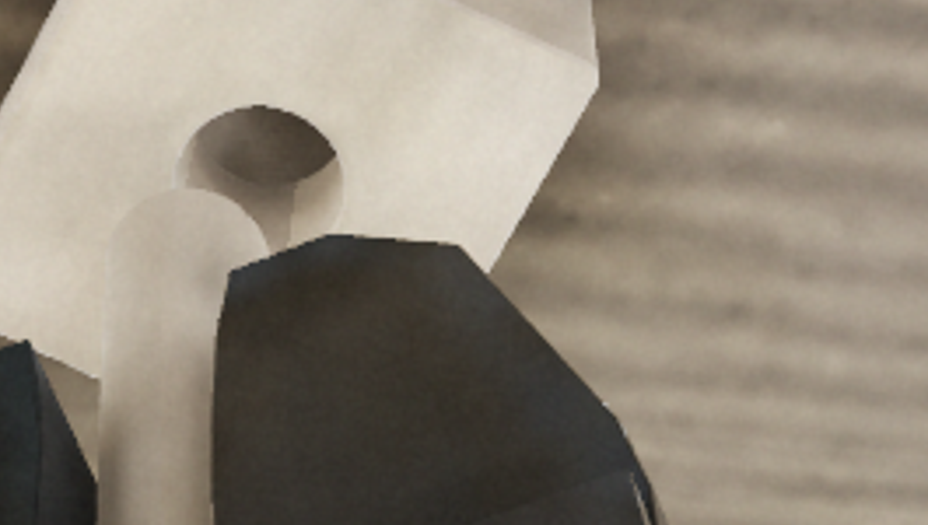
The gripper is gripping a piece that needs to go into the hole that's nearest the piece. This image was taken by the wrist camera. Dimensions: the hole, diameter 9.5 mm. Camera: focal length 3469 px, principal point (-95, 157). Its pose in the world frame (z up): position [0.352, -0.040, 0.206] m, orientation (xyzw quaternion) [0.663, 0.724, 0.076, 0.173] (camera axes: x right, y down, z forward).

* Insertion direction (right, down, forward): [0.15, -0.34, 0.93]
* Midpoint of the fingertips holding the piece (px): (206, 487)
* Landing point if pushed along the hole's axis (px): (202, 184)
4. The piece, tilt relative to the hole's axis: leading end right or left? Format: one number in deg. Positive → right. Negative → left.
-5
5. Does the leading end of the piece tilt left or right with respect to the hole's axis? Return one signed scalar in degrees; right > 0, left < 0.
-5
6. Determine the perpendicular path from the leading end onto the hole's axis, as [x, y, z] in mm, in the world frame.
[-0.1, 3.3, 0.0]
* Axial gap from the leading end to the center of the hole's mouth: 11.8 mm
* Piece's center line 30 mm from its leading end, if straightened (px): (138, 496)
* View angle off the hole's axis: 21°
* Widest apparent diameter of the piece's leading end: 165 px
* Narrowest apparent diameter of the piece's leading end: 151 px
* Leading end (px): (186, 259)
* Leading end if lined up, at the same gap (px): (246, 264)
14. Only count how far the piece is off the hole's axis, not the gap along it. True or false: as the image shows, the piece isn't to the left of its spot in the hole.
False
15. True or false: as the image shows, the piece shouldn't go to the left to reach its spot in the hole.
True
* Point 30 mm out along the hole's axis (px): (224, 400)
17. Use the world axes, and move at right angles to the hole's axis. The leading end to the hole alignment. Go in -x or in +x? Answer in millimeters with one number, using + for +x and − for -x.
-0.1
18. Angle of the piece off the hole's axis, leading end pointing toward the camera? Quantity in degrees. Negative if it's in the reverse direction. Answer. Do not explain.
0
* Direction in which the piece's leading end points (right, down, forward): [0.07, -0.36, 0.93]
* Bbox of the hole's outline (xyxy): [175, 109, 344, 268]
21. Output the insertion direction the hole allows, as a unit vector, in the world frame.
[0.00, 0.00, -1.00]
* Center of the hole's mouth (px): (258, 189)
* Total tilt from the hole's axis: 5°
